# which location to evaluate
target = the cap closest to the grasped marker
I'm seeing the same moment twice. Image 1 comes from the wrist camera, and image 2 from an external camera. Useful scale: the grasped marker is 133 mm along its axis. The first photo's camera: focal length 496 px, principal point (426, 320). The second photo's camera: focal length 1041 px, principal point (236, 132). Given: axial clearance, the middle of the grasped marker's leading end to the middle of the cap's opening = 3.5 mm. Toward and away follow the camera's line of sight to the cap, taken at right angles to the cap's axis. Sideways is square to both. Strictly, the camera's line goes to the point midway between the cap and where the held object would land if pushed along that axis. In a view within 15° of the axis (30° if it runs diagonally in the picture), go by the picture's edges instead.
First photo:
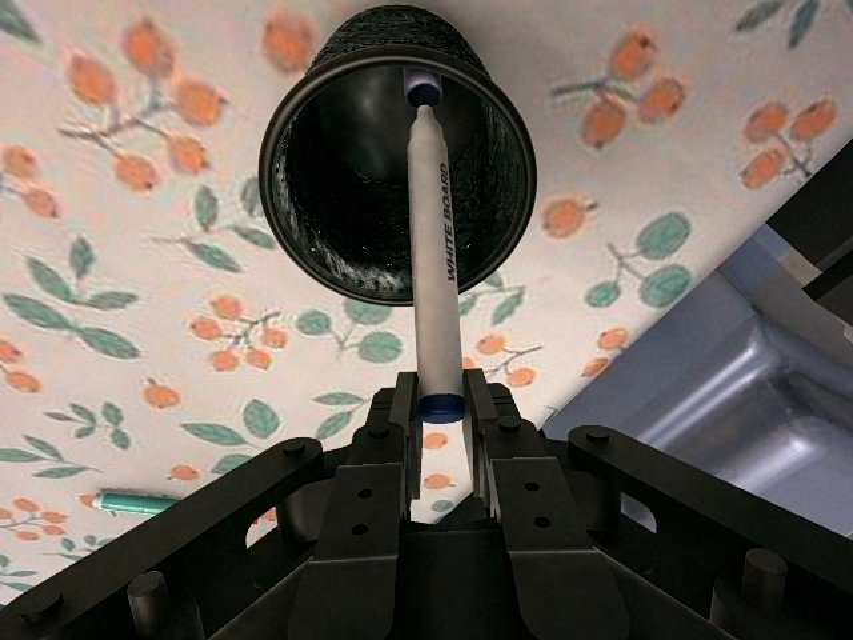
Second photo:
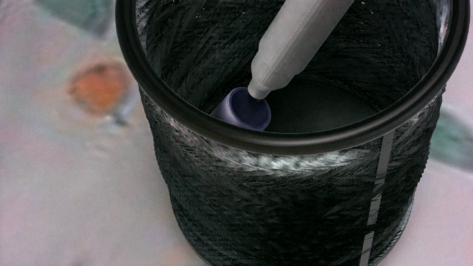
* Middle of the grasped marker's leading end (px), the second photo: (250, 100)
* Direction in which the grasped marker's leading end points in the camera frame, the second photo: [-0.35, 0.50, 0.79]
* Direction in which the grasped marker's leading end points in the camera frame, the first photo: [-0.04, -0.90, 0.44]
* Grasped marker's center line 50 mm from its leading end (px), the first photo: (429, 197)
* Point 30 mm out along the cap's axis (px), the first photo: (428, 159)

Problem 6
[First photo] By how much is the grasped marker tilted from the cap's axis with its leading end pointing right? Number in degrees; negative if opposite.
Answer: 0.6

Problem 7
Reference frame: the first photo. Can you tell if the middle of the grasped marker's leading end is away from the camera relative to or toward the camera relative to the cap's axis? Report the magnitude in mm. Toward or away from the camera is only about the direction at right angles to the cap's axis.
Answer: Toward, 2 mm
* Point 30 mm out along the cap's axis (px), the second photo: (300, 55)
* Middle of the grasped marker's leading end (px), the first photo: (424, 101)

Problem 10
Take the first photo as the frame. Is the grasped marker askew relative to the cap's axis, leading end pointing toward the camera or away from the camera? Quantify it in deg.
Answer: Away, 8.7°
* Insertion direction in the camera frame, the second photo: [-0.49, 0.50, 0.72]
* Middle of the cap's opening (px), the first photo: (423, 97)
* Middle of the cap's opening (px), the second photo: (250, 107)
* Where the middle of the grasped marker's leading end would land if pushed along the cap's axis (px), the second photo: (244, 106)
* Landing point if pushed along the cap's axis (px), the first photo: (423, 94)

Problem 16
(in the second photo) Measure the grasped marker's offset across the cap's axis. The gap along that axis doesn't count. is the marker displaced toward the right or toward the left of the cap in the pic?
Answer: toward the left

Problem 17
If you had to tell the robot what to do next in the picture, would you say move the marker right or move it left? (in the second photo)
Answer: I'd say move it right.
